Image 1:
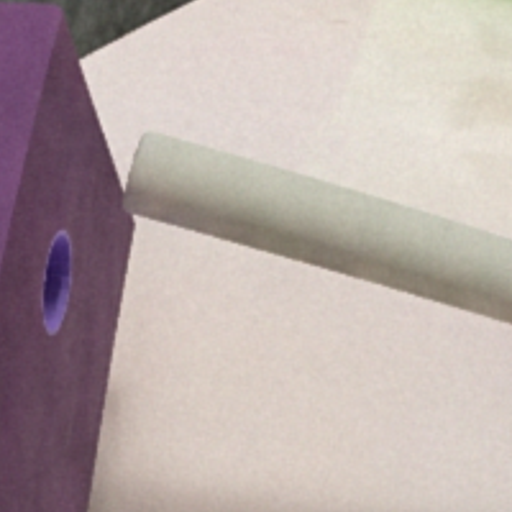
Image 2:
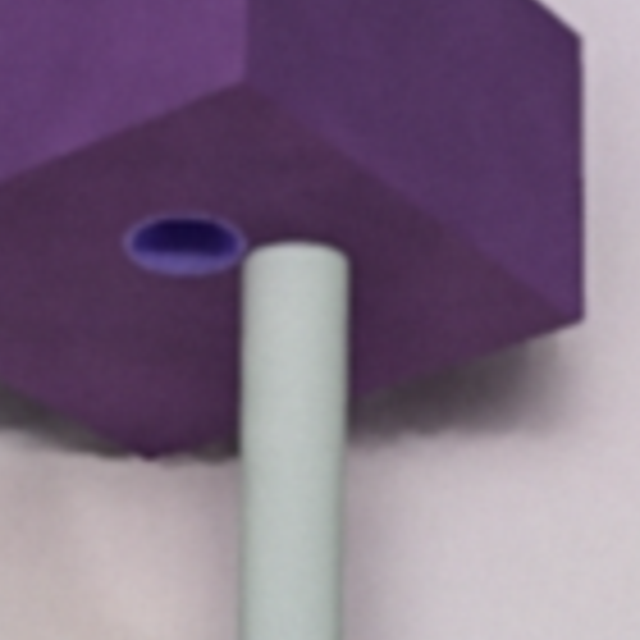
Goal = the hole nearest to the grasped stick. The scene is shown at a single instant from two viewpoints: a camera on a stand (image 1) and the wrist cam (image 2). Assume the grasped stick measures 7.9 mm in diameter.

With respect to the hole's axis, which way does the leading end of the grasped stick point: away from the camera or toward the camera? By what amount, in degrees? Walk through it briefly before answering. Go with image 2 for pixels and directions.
If it were straight, the grasped stick would be seen about 61° from end-on
It's seen about 73° from end-on
Its back end leans 73 - 61 = 12° away from the camera, so its leading end points toward the camera
=> 12° toward

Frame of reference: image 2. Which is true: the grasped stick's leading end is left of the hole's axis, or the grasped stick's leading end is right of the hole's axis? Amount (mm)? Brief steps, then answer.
Leading end at (295,257), hole at (185,245)
Gap along the axis ≈ 5.1 mm
Pushed straight in, it lands at (297,198)
Its miss has a component of 110.6 px right
Scale that way ≈ 12.74 px/mm
Offset = 110.6 / 12.74 = 8.7 mm
=> 8.7 mm right

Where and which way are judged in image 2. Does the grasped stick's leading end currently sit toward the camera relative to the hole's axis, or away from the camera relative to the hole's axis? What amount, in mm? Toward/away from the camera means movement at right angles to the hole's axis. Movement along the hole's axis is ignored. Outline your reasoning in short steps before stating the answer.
Image 2: leading end at (295,257), hole at (185,245)
Image 1: leading end at (133,170), hole at (57,282)
Let g be the gap along the axis, d the offset away from image 2's camera, and s the offset to the right in image 2
s ≈ 8.7 mm
In image 2 it looks 0.7 mm out along the axis: 0.87 g + 0.49 d - 0.01 s = 0.7
In image 1 it looks -11.1 mm across the axis (down is positive): 0.83 d - 0.56 s = -11.1
Solving: g = 5.1 mm, d = -7.5 mm
=> 7.5 mm toward

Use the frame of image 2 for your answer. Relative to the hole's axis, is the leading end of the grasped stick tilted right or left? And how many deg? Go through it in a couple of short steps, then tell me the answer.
Leading end at (295,257)
20 mm back along its center line: (292,513)
If it were straight, that would be at (290,496)
The difference has a component of 2.7 px right
At about 13.27 px/mm, that's 2.7 / 13.27 = 0.2 mm
Its back end leans asin(0.2 / 20) = 1° that way, so its leading end points left
=> 1° left

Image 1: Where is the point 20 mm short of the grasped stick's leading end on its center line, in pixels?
(338,229)

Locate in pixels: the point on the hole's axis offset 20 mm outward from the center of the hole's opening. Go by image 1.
(276,306)

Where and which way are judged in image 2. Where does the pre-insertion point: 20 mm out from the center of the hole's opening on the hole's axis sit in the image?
(177,474)

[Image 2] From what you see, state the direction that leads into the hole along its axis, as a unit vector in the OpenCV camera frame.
[0.04, -0.95, 0.29]

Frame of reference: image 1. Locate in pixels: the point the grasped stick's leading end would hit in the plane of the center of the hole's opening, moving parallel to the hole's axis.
(80,165)

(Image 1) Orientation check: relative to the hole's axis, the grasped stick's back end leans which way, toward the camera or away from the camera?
Away

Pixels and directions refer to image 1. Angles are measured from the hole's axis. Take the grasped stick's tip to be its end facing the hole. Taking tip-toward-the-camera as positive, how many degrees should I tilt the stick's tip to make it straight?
-6 degrees

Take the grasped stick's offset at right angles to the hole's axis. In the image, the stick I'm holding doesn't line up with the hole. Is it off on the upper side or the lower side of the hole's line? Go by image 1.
upper

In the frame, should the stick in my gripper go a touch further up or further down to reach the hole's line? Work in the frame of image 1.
down
